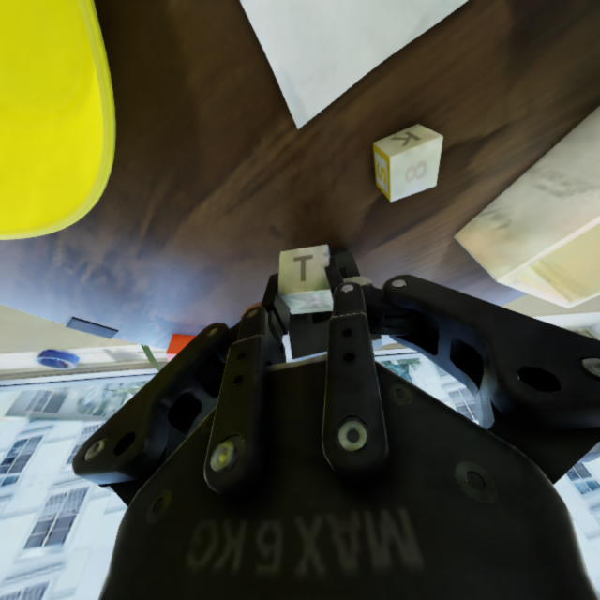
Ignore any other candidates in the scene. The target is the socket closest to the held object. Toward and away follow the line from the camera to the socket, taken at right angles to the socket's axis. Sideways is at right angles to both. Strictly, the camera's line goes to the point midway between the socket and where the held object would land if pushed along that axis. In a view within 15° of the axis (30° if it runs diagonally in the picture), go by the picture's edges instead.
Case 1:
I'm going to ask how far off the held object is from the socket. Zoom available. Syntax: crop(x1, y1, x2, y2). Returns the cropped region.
crop(250, 240, 380, 370)
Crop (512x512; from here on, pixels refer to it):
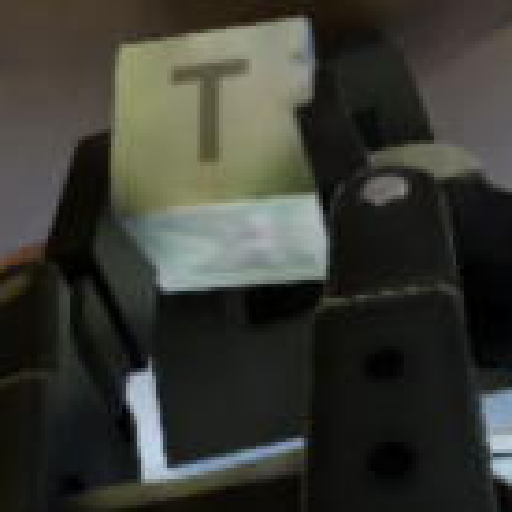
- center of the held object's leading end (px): (247, 207)
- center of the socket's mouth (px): (304, 216)
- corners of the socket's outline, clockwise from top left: (197, 163), (375, 106), (431, 279), (228, 333)
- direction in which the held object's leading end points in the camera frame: [0.25, 0.43, 0.87]
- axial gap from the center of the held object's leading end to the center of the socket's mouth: 5.9 mm
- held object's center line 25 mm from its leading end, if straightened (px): (201, 137)
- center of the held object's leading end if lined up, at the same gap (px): (297, 202)
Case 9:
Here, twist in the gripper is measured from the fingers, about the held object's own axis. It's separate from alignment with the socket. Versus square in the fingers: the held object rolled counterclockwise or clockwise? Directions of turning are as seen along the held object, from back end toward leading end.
clockwise
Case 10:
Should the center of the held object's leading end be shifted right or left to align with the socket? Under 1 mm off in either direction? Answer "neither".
right
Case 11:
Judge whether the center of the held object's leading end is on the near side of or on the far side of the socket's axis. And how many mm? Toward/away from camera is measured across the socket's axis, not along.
far side, 4.2 mm
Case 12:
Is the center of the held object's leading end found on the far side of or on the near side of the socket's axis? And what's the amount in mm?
far side, 4.2 mm
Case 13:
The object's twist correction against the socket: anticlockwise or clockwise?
The twist correction is anticlockwise.
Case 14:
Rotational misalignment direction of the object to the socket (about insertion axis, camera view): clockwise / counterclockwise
clockwise
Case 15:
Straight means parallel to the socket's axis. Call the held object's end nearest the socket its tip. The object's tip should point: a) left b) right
b
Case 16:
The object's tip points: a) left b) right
a
